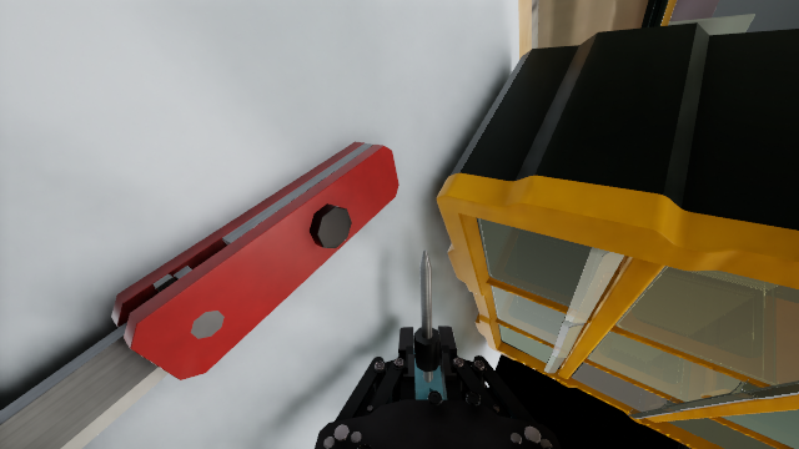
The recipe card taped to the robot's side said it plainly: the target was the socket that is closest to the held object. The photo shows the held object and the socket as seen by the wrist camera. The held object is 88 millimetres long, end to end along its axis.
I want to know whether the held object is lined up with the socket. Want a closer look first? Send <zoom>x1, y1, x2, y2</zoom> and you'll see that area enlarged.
<zoom>340, 290, 480, 430</zoom>
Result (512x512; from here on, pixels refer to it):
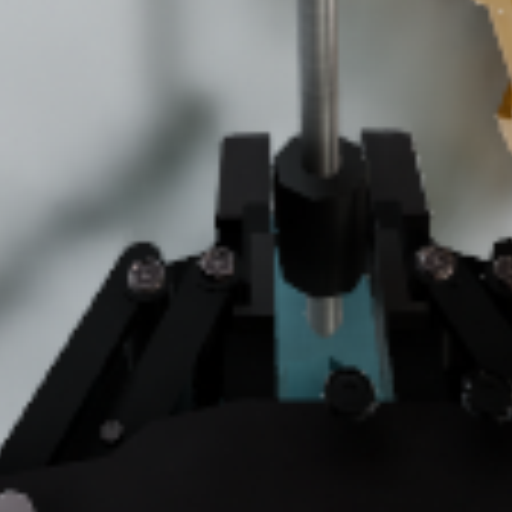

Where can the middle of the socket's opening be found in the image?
(320, 411)

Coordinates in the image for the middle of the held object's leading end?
(324, 329)

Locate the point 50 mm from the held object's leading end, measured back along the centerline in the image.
(318, 82)

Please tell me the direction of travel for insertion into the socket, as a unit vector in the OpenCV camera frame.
[0.05, 0.87, 0.49]

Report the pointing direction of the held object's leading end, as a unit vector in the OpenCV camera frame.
[0.05, 0.93, 0.36]

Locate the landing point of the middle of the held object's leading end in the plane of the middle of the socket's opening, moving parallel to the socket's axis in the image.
(324, 372)

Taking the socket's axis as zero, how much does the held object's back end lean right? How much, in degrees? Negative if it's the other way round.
-1

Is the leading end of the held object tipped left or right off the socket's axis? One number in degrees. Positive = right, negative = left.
1

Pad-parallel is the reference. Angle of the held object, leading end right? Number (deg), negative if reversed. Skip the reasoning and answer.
0

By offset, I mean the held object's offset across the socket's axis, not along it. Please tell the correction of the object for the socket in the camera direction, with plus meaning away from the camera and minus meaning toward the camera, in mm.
-6 mm

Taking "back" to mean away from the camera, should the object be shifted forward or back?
forward

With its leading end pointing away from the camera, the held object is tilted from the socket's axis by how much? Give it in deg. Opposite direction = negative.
-9

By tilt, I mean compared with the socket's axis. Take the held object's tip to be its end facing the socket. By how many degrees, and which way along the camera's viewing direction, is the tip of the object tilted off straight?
9° toward the camera
